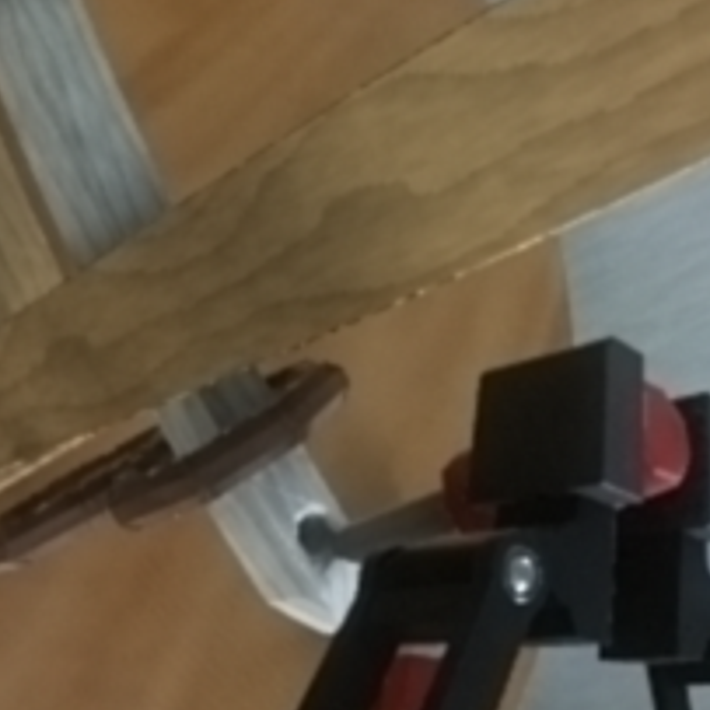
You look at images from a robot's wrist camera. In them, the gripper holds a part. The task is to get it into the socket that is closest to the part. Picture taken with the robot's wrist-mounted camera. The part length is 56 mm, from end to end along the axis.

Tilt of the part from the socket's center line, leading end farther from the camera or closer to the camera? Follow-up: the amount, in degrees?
1 deg closer
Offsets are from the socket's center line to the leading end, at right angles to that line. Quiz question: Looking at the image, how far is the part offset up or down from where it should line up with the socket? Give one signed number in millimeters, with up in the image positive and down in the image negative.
-3.1 mm
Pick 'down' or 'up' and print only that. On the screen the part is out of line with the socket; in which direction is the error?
down
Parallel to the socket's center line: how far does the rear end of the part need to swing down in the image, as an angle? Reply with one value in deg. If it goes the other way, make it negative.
+5
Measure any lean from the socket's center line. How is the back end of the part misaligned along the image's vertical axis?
Tilted up
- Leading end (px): (336, 551)
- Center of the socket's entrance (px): (320, 533)
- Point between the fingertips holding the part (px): (616, 400)
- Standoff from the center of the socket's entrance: 4.6 mm
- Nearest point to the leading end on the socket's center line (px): (340, 529)
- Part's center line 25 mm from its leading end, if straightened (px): (465, 521)
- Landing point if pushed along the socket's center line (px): (315, 555)
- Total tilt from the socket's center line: 5 deg
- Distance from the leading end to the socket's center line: 3.7 mm
